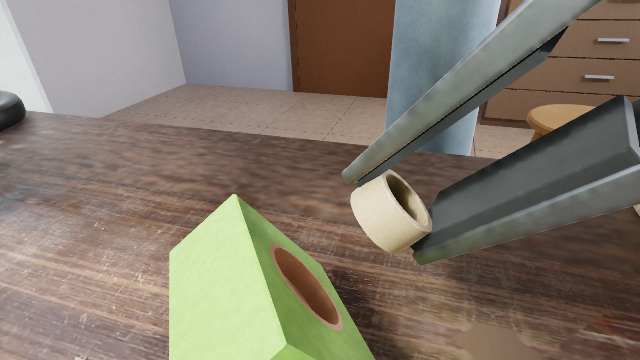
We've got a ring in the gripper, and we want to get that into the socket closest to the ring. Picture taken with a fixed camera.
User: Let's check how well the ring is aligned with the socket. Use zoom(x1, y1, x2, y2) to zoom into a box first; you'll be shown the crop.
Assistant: zoom(210, 140, 430, 360)
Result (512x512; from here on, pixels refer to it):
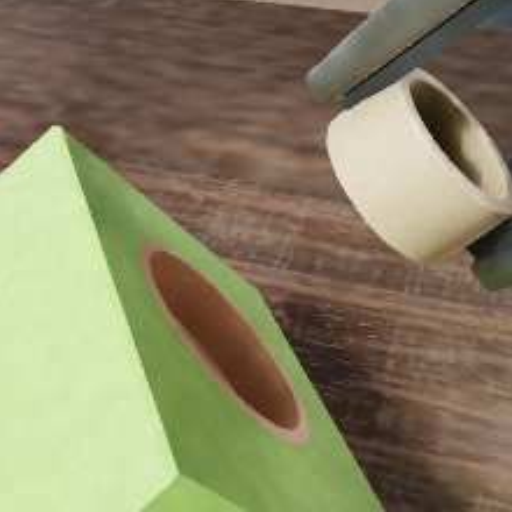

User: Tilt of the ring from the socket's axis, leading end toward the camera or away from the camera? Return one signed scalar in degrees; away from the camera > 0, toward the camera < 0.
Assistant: 23

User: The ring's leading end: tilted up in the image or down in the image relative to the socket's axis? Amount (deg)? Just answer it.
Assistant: up, 5 degrees

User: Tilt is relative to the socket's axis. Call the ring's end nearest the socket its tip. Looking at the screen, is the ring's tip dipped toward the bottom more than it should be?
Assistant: No

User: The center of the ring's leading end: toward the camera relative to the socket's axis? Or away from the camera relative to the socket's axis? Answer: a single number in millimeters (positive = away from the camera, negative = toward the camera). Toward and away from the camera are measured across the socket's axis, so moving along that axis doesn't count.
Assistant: 1.6

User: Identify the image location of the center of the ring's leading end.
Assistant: [386, 189]

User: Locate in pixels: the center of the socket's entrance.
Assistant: [225, 335]

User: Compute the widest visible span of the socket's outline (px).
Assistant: 227 px

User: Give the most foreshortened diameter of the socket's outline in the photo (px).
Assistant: 56 px

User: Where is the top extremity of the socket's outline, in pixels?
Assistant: [155, 250]

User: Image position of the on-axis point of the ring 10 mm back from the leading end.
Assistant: [452, 141]

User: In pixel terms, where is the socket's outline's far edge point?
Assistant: [243, 319]

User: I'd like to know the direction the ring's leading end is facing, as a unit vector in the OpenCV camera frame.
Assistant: [-0.68, 0.60, 0.43]

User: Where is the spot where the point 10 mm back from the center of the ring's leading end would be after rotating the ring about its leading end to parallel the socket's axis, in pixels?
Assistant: [449, 132]

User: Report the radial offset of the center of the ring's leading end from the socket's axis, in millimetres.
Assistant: 1.6 mm
